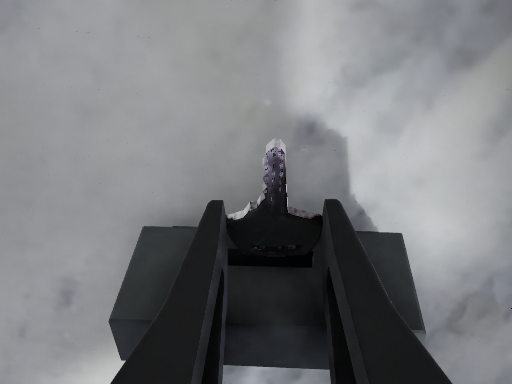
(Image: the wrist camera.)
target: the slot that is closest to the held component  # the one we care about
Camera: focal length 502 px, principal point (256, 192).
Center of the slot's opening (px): (262, 257)
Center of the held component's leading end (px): (274, 253)
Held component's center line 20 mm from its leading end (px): (274, 213)
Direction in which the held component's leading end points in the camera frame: [0.02, 0.57, 0.82]
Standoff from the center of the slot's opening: 1.8 mm
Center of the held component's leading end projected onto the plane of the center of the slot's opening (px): (274, 258)
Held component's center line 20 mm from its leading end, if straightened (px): (273, 194)

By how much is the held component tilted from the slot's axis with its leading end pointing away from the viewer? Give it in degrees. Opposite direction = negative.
+17.6

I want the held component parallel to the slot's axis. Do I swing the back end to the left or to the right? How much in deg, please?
0.5° left

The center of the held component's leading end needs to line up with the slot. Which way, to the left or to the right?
Left

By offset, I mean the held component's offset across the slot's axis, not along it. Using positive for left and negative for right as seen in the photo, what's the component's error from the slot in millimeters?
-3.1 mm

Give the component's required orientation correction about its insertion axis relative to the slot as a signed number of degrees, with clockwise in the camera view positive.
1.6°

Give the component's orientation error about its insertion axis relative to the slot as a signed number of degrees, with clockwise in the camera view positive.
-1.6°
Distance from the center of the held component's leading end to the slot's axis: 3.1 mm
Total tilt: 17.6°
